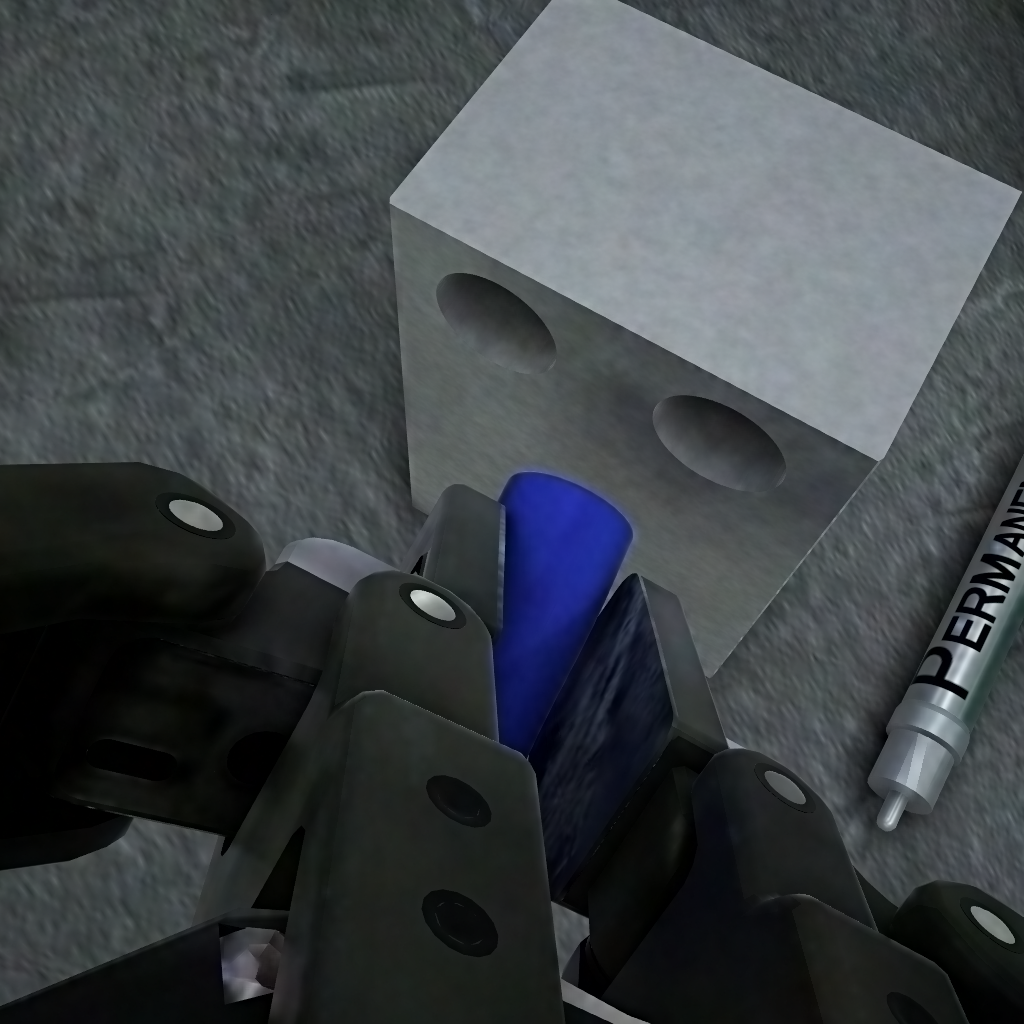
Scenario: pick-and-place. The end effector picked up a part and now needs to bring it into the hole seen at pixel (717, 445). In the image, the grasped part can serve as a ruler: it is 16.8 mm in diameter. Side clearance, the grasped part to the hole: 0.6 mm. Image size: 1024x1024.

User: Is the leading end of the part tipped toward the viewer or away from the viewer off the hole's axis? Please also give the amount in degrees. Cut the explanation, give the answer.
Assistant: 4° toward
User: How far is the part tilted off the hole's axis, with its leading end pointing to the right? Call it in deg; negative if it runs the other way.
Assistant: -6
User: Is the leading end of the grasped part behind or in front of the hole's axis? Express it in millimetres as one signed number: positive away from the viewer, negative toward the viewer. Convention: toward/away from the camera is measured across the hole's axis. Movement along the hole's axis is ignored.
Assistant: 2.6
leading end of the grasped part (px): (572, 505)
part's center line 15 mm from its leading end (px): (519, 614)
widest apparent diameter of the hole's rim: 147 px
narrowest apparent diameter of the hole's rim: 73 px
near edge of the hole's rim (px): (740, 413)
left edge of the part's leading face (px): (510, 475)
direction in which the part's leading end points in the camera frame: [0.43, -0.85, 0.30]
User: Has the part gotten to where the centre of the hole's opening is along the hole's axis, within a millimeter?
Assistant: no
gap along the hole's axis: 16.0 mm
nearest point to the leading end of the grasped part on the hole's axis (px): (657, 547)
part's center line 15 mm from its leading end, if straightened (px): (508, 605)
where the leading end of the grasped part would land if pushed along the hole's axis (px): (634, 407)
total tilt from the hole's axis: 7°
